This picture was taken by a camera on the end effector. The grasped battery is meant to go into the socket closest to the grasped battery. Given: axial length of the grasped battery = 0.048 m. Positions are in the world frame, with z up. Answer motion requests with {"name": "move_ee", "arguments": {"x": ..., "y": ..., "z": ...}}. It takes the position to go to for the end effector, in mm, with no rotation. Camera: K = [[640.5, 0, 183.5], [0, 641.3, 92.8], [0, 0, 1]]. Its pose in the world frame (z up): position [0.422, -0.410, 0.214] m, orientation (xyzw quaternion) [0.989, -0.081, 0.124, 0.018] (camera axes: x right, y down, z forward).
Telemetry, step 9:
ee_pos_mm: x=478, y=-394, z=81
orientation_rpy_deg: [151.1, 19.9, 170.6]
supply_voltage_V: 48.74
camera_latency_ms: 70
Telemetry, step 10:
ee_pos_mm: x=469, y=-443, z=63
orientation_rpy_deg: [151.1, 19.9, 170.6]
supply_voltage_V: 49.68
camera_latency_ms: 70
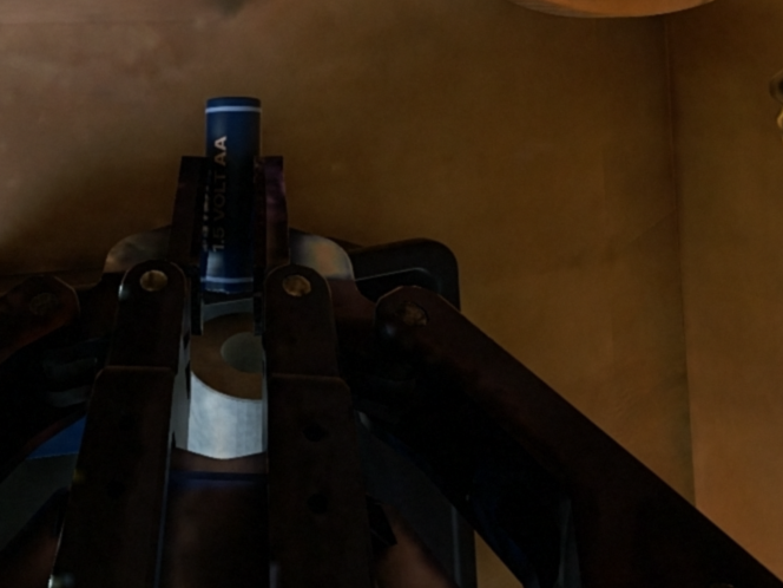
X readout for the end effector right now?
469
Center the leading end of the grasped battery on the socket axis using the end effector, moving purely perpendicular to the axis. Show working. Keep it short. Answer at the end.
Now at x=469, y=-443, z=63
Move by x=5, y=-1, z=2
x: 469 + 5 = 474
y: -443 - 1 = -444
z: 63 + 2 = 65
So: {"name": "move_ee", "arguments": {"x": 474, "y": -444, "z": 65}}
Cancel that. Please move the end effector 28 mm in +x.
{"name": "move_ee", "arguments": {"x": 497, "y": -443, "z": 63}}
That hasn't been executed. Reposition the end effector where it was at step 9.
{"name": "move_ee", "arguments": {"x": 478, "y": -394, "z": 81}}
